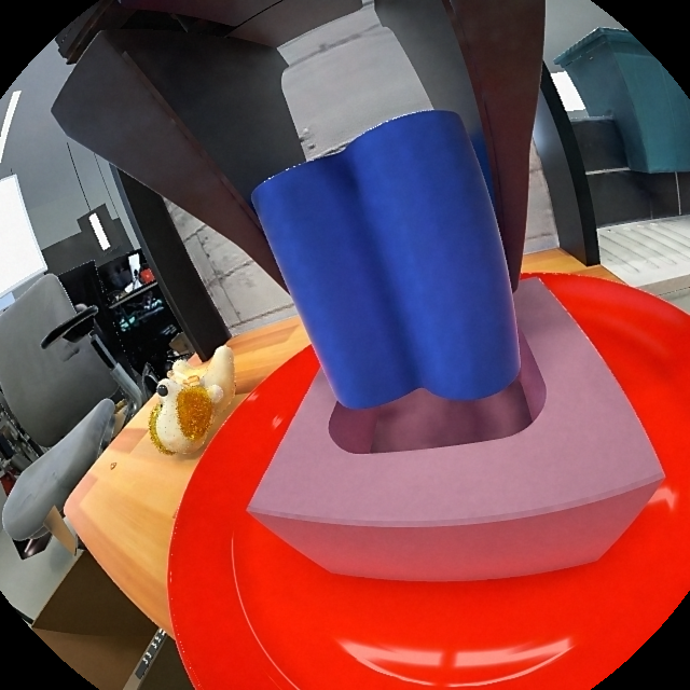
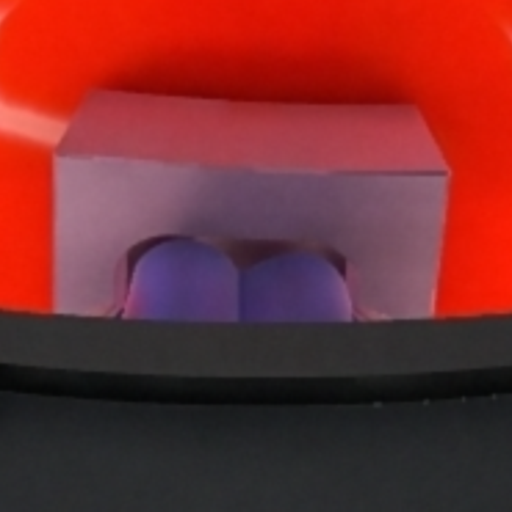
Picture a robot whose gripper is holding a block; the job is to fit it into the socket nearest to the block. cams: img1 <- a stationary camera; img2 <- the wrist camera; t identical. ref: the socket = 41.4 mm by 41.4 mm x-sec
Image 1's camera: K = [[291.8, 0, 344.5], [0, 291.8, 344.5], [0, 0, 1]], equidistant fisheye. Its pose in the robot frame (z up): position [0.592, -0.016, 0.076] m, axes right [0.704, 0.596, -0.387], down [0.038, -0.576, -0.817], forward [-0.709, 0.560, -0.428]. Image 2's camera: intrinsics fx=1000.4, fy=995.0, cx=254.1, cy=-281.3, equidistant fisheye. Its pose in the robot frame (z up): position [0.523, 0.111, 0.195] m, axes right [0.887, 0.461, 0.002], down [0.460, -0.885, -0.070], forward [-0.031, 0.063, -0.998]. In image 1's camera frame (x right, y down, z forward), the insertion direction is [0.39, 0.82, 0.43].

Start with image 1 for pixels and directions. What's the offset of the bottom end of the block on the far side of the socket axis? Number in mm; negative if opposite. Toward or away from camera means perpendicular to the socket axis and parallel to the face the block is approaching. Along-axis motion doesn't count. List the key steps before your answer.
Image 1: leading end at (429, 351), socket at (432, 367)
Image 2: leading end at (232, 338), socket at (233, 340)
Let g be the gap along the axis, d the offset away from image 1's camera, and s the offset to the right in image 1
s ≈ 0.2 mm
In image 1 it looks 3.5 mm out along the axis: 0.81 g + 0.58 d = 3.5
In image 2 it looks -0.4 mm out along the axis: 0.53 g - 0.84 d - 0.14 s = -0.4
Solving: g = 2.8 mm, d = 2.2 mm
=> 2.2
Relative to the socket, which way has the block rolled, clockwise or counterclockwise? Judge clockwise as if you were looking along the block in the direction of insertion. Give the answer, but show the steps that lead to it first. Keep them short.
Across its leading end, its midline runs from (353, 362) to (513, 338)
Matched to the socket, that would run from (351, 365) to (512, 334)
So it's rolled about 5° clockwise
=> Clockwise
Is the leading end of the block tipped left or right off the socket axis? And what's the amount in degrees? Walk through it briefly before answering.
Leading end at (429, 351)
30 mm back along its center line: (383, 207)
If it were straight, that would be at (378, 209)
The difference has a component of 5.4 px right
At about 5.63 px/mm, that's 5.4 / 5.63 = 1.0 mm
Its tail end leans asin(1.0 / 30) = 2° that way, so its leading end points left
=> Left, 2°
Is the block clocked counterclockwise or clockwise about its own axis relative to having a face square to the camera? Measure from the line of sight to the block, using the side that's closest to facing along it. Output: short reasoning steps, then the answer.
Across its leading end, its midline runs from (353, 362) to (513, 338)
Square to the camera, that would run from (349, 372) to (508, 329)
So it's rolled about 14° clockwise
=> Clockwise
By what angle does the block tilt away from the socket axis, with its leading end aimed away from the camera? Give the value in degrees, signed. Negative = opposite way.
-6
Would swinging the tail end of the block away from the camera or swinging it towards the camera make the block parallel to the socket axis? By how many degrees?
Towards, 6°
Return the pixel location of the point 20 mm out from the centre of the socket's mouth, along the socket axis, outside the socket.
(403, 278)
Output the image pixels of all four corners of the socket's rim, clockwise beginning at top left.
(362, 336), (507, 303), (561, 426), (314, 455)
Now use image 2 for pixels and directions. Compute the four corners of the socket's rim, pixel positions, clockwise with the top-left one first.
(114, 229), (364, 242), (343, 433), (112, 421)
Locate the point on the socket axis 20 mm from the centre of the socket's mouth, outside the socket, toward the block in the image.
(230, 403)
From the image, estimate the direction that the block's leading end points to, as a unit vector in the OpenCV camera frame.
[-0.02, 0.17, 0.99]
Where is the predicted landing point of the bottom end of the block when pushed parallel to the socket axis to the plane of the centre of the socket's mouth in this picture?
(232, 330)
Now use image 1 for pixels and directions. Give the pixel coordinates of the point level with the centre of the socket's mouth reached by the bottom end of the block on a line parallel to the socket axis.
(432, 361)
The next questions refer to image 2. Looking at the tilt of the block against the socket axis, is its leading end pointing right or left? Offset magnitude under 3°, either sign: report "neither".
neither
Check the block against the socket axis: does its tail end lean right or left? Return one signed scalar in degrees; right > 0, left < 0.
1
